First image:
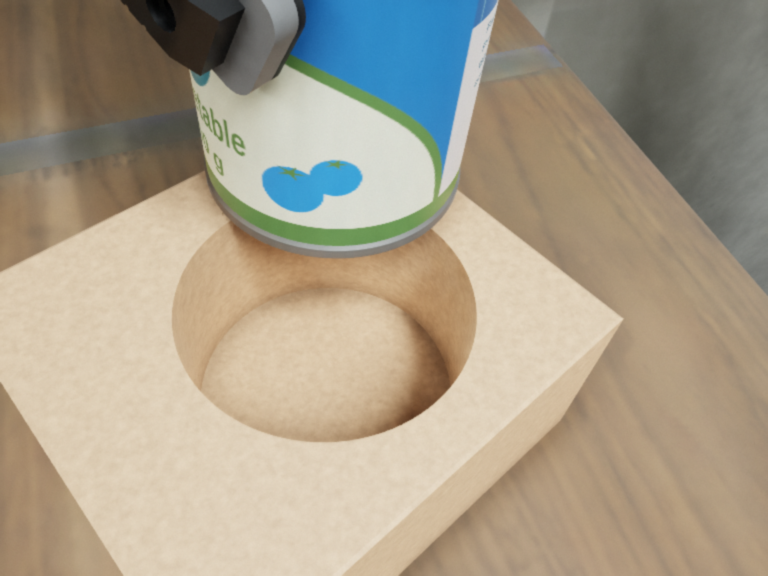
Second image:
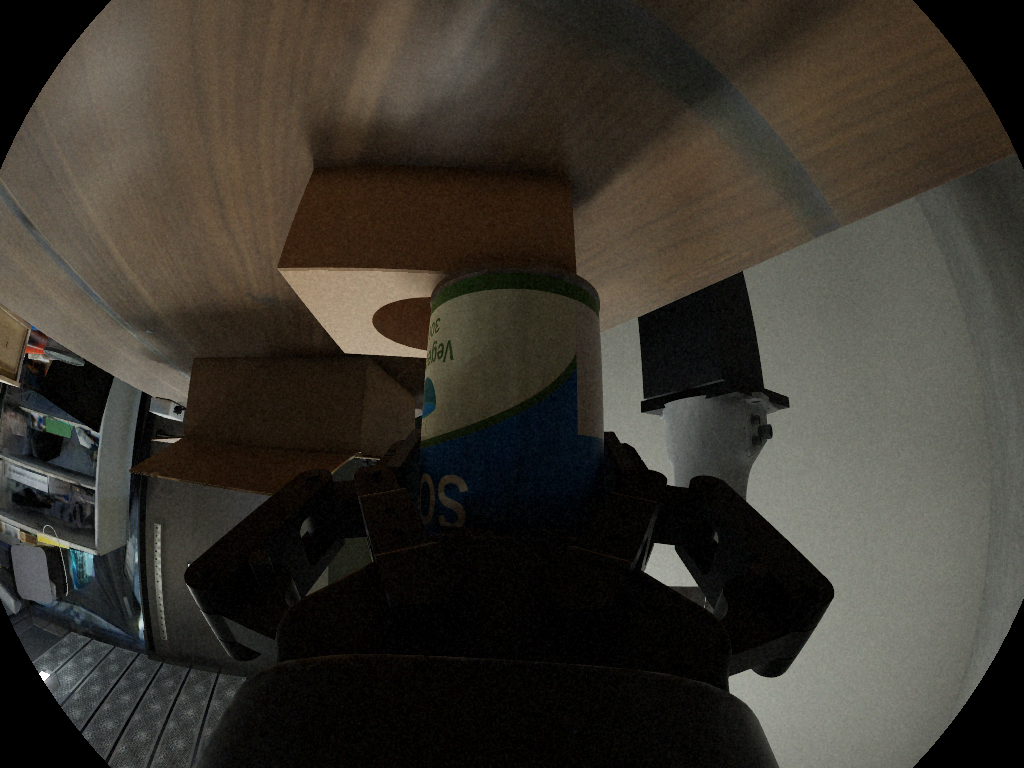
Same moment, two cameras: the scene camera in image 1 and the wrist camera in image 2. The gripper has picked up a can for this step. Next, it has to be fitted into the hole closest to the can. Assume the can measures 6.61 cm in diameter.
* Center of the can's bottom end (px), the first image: [334, 162]
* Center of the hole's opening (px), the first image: [327, 301]
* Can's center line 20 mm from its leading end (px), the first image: [336, 99]
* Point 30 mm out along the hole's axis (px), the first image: [326, 207]
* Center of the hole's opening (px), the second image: [442, 329]
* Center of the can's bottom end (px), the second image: [515, 305]
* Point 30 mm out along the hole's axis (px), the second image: [437, 391]
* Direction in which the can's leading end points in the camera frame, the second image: [0.02, -0.97, 0.24]
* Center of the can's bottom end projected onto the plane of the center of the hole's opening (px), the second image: [515, 303]
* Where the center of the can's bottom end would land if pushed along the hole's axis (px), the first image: [334, 164]
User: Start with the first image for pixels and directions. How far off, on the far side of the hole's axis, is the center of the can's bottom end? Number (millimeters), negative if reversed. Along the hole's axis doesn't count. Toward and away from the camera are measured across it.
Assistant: 44.6
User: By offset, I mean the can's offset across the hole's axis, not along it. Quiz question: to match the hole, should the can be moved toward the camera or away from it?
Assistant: Toward it
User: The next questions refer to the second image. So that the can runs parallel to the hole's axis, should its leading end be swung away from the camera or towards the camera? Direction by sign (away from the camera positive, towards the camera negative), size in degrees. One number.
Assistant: 1
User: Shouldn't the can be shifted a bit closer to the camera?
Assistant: No
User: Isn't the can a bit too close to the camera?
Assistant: Yes
